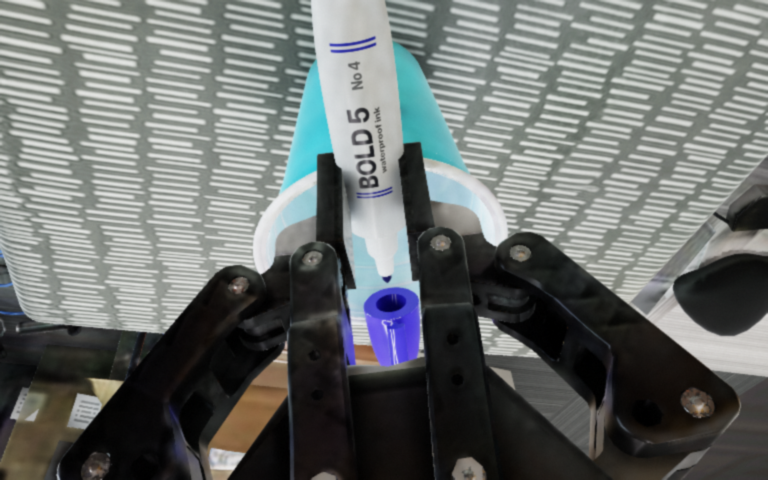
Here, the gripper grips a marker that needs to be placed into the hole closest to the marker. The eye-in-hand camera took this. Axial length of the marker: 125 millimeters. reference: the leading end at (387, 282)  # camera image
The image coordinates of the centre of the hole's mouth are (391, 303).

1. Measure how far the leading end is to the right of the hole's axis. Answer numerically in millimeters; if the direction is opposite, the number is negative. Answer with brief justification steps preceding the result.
Leading end at (387, 282), hole at (391, 303)
Gap along the axis ≈ 10.2 mm
Pushed straight in, it lands at (389, 298)
Its miss has a component of 0.7 px to the left
Scale that way ≈ 2.47 px/mm
Offset = 0.7 / 2.47 = 0.3 mm
So: -0.3
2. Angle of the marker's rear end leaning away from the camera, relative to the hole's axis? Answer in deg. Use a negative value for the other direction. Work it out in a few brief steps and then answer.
If it were straight, the marker would be seen about 40° from end-on
It's seen about 33° from end-on
Its rear end leans 40 - 33 = 7° nearer to the camera, so its leading end points further from the camera
So: -7
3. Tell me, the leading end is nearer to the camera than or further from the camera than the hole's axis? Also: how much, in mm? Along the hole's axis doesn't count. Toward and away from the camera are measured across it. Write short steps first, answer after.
Leading end at (387, 282), hole at (391, 303)
Gap along the axis ≈ 10.2 mm
Pushed straight in, it lands at (389, 298)
Its miss has a component of 4.9 px further from the camera
Scale that way ≈ 1.97 px/mm
Offset = 4.9 / 1.97 = 2.5 mm
So: 2.5 mm further
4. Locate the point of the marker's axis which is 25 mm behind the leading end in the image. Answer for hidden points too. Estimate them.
(382, 244)
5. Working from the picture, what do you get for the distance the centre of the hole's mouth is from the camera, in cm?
23.1 cm
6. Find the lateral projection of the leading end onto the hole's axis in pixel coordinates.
(388, 287)
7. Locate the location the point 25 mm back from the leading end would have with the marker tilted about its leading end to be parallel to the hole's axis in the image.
(381, 238)
